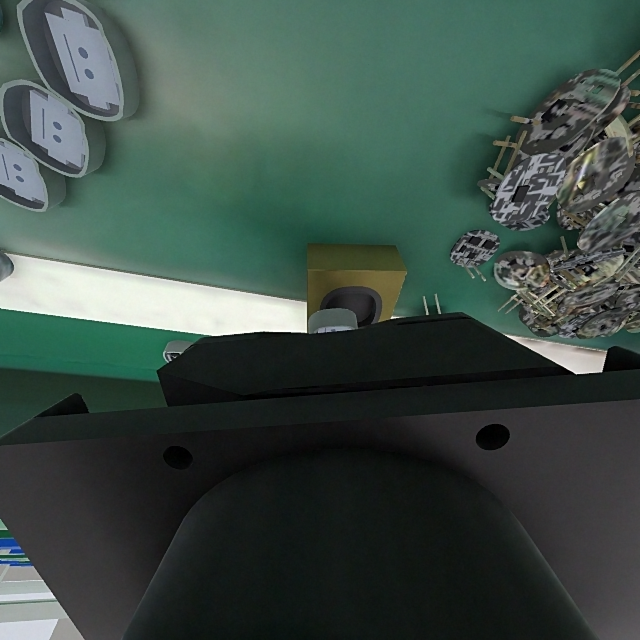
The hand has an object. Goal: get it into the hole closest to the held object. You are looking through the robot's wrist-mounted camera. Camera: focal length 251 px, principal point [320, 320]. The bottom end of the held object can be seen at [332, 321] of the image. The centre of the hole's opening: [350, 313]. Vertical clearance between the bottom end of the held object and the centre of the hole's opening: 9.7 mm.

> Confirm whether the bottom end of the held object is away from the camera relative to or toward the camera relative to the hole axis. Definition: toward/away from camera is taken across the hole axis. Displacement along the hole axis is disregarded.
toward
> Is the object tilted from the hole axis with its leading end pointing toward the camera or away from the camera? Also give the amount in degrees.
toward, 17°
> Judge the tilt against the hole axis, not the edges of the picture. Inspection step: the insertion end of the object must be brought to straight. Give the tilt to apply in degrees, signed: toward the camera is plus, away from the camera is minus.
-17°
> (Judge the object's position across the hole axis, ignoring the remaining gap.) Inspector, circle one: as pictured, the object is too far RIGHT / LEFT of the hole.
Left
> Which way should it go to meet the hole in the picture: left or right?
Right
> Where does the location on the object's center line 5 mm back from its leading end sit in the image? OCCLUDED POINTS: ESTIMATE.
[332, 329]
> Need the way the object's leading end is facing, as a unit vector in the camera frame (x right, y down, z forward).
[-0.06, -0.89, 0.45]
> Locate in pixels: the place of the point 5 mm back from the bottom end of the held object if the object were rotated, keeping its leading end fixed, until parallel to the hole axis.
[332, 328]
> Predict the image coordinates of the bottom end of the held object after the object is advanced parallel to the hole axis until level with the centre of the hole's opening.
[330, 308]
